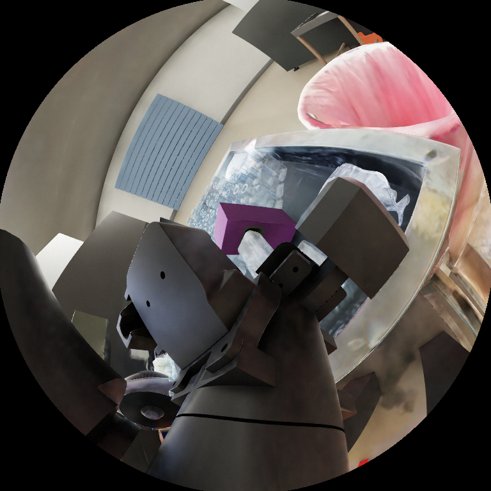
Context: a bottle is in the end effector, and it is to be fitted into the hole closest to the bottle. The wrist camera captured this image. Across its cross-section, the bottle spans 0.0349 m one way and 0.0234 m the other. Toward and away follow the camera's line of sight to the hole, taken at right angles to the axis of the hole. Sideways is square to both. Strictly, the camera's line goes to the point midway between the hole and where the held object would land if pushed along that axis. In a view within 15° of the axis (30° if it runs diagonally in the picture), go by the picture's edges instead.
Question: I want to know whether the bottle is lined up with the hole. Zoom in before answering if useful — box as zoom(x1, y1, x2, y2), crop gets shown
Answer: zoom(190, 210, 290, 310)
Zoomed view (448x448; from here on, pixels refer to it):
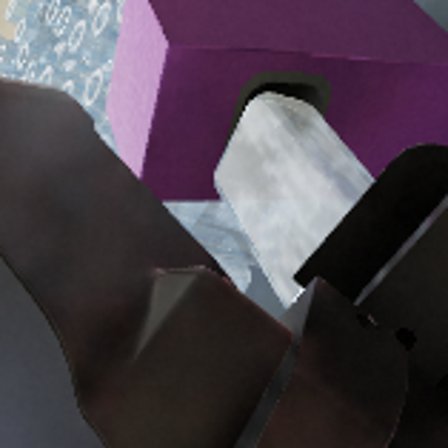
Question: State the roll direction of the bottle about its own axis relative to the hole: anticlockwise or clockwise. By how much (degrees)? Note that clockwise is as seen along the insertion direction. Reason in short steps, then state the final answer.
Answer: Across its leading end, its midline runs from (237, 190) to (286, 94)
Matched to the hole, that would run from (248, 190) to (275, 93)
So it's rolled about 13° clockwise
Answer: Clockwise, 13°
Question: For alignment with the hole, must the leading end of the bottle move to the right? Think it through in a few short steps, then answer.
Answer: Leading end at (261, 143), hole at (274, 134)
Gap along the axis ≈ 3.1 mm
Pushed straight in, it lands at (258, 137)
Its miss has a component of 15.5 px to the left
Scale that way ≈ 3.36 px/mm
Offset = 15.5 / 3.36 = 4.6 mm
Answer: Yes
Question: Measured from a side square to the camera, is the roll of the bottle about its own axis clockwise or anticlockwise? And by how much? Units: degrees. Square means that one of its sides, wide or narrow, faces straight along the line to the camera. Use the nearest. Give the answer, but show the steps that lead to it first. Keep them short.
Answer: Across its leading end, its midline runs from (237, 190) to (286, 94)
Square to the camera, that would run from (214, 176) to (308, 110)
So it's rolled about 35° anticlockwise
Answer: Anticlockwise, 35°
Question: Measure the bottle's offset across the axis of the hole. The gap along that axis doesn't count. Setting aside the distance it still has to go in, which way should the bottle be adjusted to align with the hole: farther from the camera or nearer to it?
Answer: Farther
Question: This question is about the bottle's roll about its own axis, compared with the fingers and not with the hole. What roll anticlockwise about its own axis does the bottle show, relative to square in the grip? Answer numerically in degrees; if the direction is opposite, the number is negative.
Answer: +14
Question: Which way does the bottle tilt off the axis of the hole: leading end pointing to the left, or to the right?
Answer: Left
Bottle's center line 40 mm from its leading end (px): (319, 227)
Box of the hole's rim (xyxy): [226, 82, 322, 182]
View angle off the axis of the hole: 42°
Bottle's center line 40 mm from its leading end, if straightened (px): (312, 235)
